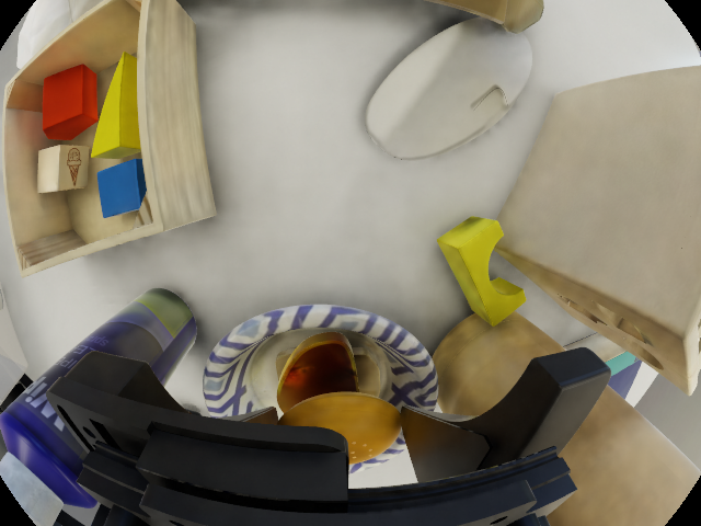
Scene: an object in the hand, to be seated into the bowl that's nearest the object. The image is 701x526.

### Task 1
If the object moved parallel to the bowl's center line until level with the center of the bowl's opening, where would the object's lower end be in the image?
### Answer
[337, 415]
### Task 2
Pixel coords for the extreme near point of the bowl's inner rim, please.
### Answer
[314, 326]
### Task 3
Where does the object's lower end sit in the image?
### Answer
[337, 424]
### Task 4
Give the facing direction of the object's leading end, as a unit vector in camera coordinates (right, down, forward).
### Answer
[-0.11, -0.43, 0.90]
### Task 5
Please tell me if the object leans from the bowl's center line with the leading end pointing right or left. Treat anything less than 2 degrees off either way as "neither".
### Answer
neither
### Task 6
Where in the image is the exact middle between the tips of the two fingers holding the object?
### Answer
[337, 414]
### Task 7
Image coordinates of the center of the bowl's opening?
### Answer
[320, 417]
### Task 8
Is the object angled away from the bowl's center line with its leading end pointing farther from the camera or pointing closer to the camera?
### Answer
Closer
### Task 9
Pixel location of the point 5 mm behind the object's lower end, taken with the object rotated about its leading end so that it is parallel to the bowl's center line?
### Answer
[338, 430]
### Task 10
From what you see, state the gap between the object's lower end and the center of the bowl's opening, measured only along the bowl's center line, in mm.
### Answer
7.8 mm
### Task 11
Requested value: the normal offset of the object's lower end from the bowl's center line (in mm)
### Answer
10.0 mm
